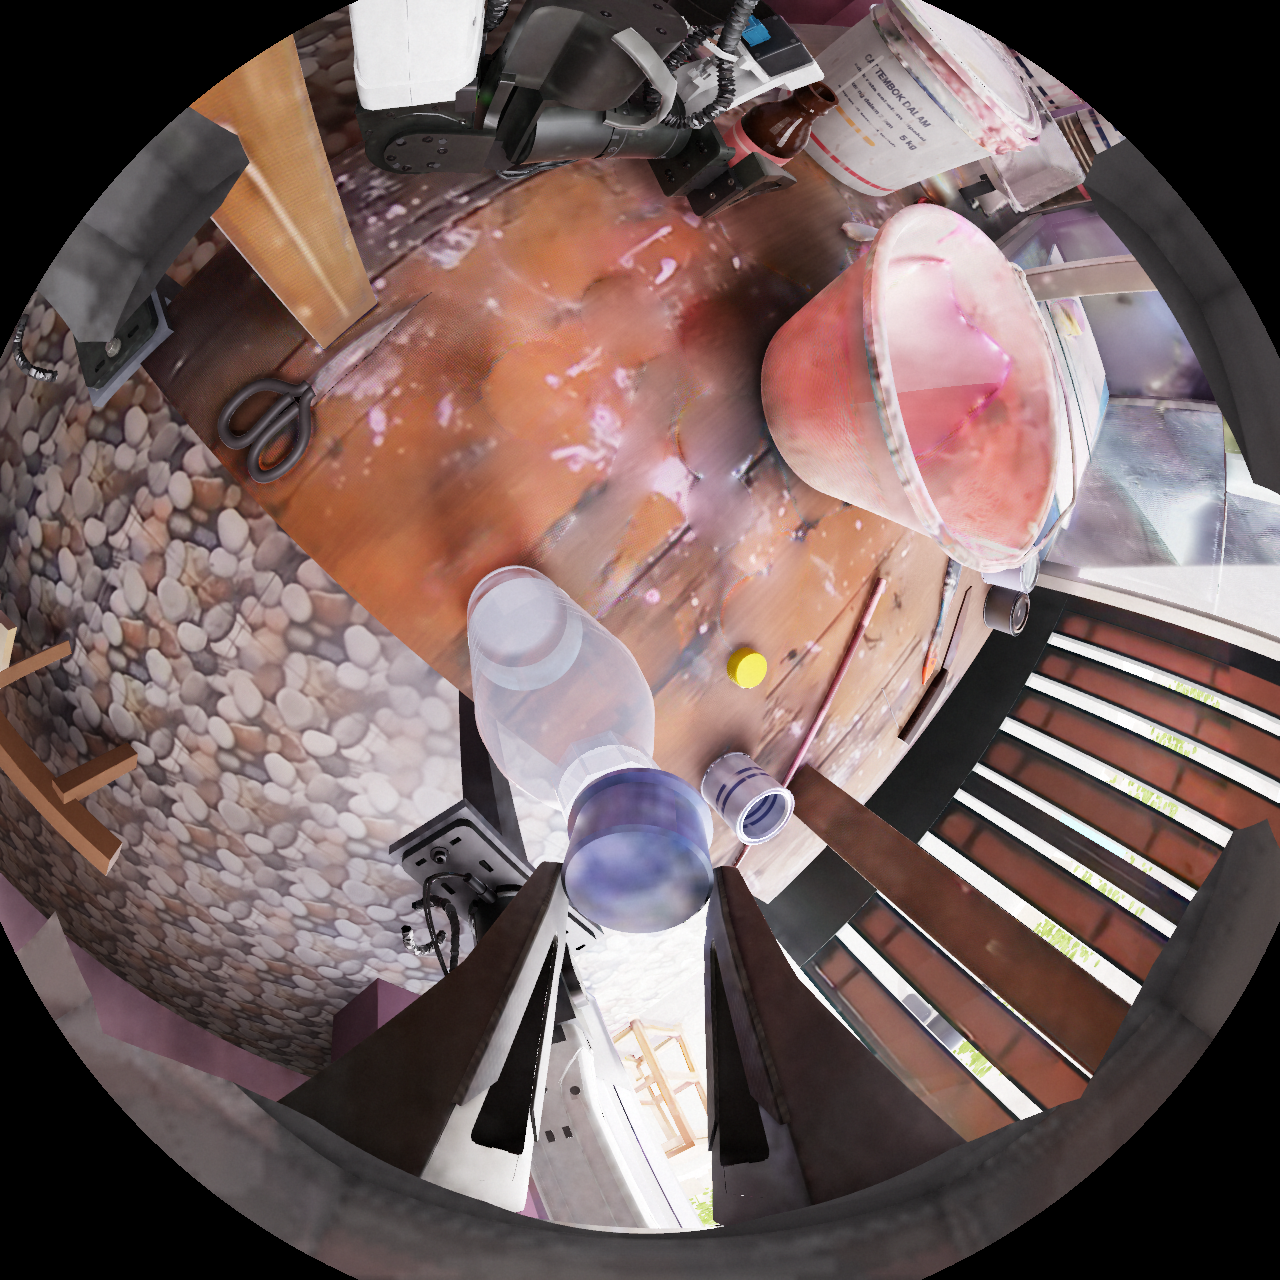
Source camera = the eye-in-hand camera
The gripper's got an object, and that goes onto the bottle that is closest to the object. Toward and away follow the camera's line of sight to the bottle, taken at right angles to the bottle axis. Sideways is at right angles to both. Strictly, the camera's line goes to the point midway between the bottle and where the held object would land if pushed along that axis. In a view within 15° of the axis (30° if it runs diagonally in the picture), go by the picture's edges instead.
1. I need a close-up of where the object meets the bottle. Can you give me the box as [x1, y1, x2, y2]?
[460, 720, 710, 970]
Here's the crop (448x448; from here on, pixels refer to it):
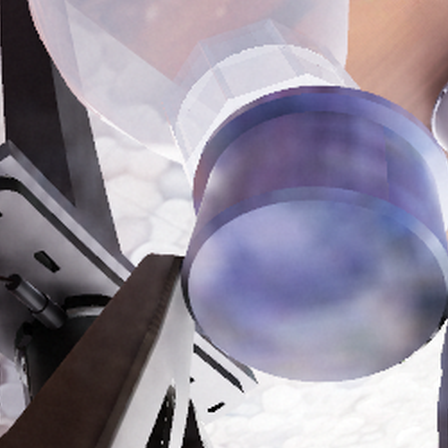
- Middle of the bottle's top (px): (286, 162)
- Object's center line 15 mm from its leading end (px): (318, 271)
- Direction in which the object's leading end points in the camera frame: [0.03, -0.23, 0.97]
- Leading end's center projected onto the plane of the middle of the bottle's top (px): (303, 164)
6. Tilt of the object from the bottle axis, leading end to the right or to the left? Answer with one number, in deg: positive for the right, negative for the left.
19
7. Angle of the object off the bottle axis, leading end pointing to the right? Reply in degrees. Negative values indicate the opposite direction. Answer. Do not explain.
19
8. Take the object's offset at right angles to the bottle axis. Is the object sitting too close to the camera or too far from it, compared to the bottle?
Too far
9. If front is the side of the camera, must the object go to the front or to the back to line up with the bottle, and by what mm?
To the front, 1.7 mm.
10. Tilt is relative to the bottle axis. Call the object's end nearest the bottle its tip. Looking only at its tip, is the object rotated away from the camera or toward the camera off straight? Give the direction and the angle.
Away from the camera, 12°
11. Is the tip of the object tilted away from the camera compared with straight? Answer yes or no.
yes
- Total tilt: 23°
